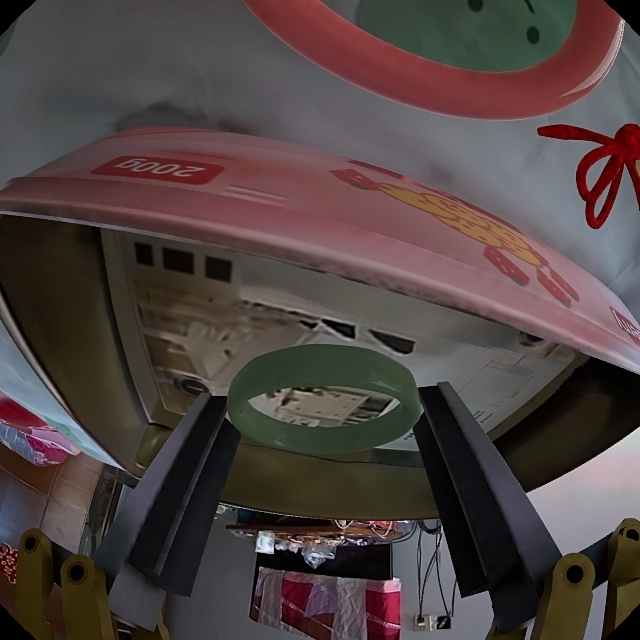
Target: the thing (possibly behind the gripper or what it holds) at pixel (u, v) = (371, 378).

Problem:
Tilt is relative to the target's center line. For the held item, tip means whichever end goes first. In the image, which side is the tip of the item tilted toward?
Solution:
Left

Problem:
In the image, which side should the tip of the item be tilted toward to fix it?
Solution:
Right

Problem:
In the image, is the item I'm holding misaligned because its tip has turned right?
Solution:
No

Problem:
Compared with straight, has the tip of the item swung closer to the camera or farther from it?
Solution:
closer

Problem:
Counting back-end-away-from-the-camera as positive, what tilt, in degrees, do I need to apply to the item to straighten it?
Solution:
-5 degrees

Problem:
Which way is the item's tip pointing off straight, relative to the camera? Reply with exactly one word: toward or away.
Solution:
toward

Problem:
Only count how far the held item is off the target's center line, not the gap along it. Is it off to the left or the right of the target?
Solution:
left

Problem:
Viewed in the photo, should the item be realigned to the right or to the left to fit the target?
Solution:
Right

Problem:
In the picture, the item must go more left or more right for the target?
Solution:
More right
